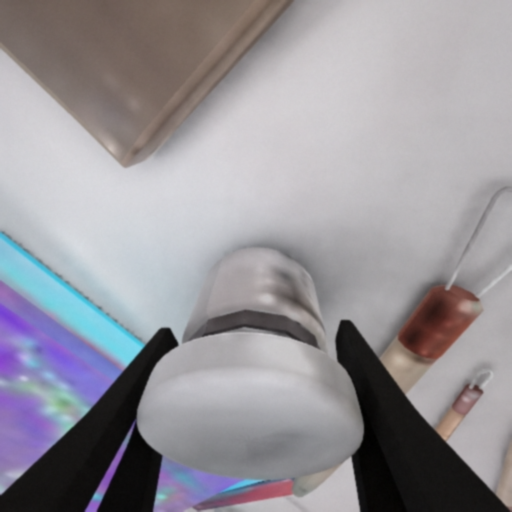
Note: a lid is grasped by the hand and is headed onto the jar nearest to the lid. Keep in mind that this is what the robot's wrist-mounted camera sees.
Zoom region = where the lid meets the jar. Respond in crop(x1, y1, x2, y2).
crop(100, 210, 380, 490)
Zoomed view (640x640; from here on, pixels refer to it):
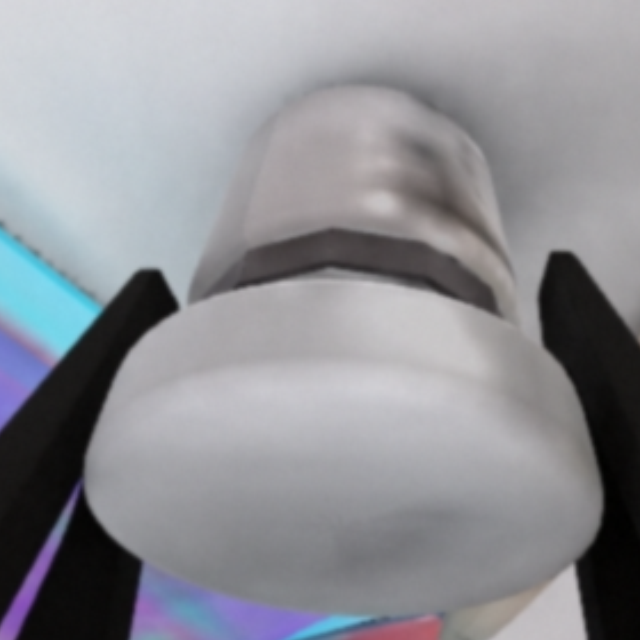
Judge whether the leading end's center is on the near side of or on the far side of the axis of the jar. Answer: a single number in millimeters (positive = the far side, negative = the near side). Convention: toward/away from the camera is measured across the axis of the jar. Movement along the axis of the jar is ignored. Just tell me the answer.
-11
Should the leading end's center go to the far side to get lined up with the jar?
yes
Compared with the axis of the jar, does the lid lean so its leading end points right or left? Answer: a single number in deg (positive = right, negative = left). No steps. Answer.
-1
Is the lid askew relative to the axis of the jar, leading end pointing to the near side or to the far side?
near side
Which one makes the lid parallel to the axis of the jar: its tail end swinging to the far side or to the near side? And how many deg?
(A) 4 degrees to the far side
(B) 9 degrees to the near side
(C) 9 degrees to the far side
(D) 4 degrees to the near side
D
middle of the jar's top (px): (349, 385)
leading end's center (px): (345, 434)
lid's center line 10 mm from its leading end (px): (339, 519)
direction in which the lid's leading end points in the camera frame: [0.04, -0.55, 0.83]
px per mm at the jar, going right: 6.2
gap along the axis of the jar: 15 mm
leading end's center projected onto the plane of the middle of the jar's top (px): (351, 340)
